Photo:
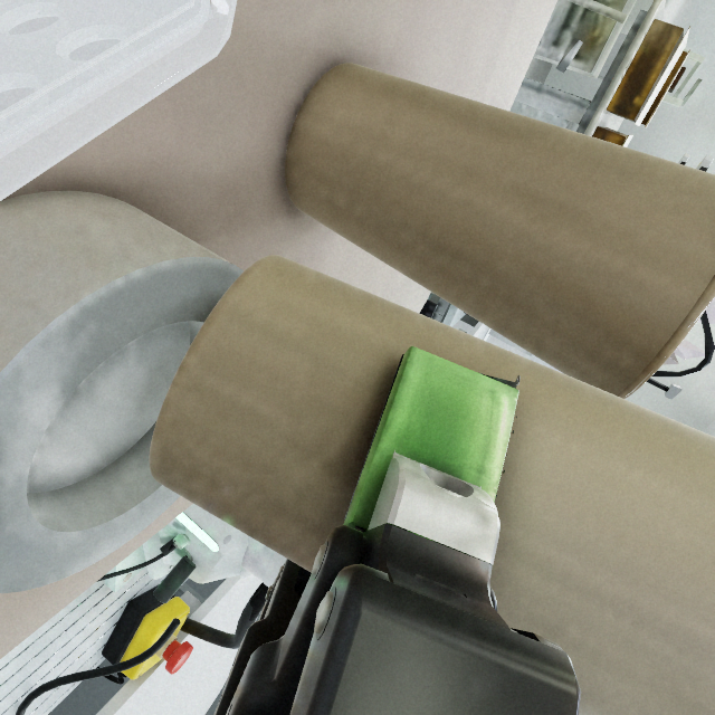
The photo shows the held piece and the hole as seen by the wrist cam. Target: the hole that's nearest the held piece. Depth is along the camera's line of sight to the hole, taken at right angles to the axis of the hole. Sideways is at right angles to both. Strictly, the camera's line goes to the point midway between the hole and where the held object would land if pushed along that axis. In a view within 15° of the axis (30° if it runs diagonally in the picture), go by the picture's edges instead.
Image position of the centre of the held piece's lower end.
(218, 364)
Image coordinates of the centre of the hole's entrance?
(148, 426)
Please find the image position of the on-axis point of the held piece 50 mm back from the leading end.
(386, 446)
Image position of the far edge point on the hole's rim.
(194, 449)
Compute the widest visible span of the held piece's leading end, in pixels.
253 px
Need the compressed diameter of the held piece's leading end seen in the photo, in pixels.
60 px
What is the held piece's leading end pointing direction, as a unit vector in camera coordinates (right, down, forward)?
[-0.90, -0.44, -0.01]
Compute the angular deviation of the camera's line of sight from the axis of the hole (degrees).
60°
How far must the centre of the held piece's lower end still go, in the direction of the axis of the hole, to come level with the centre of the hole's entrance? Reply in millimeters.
14.3 mm
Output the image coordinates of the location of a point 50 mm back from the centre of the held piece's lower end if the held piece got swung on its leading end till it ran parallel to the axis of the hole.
(375, 467)
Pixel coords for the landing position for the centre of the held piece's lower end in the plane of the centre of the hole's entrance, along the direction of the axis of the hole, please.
(179, 338)
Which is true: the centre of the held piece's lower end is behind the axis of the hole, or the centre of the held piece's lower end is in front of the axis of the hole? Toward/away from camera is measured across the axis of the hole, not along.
In front
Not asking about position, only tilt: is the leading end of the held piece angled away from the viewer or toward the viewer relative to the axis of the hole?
Toward
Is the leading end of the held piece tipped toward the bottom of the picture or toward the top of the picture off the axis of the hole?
Down
